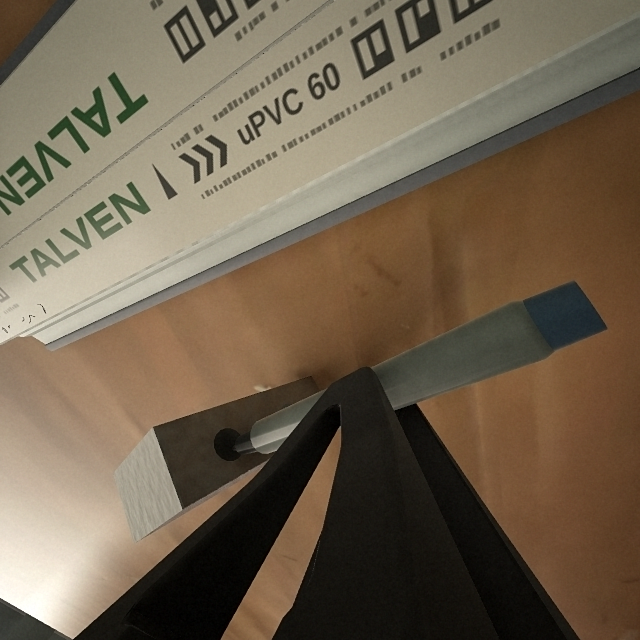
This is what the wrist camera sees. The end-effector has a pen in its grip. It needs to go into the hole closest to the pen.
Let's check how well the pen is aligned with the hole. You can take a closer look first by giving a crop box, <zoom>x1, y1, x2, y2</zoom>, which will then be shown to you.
<zoom>190, 370, 330, 510</zoom>
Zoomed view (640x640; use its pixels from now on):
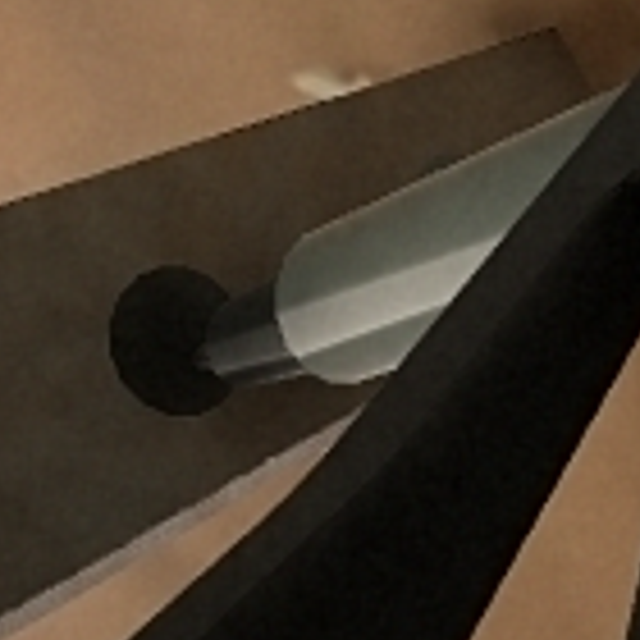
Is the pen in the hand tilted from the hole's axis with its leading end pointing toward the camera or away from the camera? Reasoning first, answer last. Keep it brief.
Leading end at (199, 359)
30 mm back along its center line: (381, 285)
If it were straight, that would be at (370, 225)
The difference has a component of 23.0 px toward the camera
At about 9.23 px/mm, that's 23.0 / 9.23 = 2.5 mm
Its back end leans asin(2.5 / 30) = 5° that way, so its leading end points away from the camera
Answer: away
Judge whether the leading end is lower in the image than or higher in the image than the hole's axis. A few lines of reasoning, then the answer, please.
Leading end at (199, 359), hole at (180, 338)
Gap along the axis ≈ 1.5 mm
Pushed straight in, it lands at (192, 365)
Its miss has a component of 28.5 px down in the image
Scale that way ≈ 10.31 px/mm
Offset = 28.5 / 10.31 = 2.8 mm
Answer: lower
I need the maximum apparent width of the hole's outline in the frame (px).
154
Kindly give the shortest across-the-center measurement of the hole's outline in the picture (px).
136
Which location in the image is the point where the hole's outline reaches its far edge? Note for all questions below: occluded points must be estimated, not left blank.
(232, 297)
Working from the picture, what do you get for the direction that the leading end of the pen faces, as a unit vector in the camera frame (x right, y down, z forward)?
[-0.68, 0.45, 0.58]
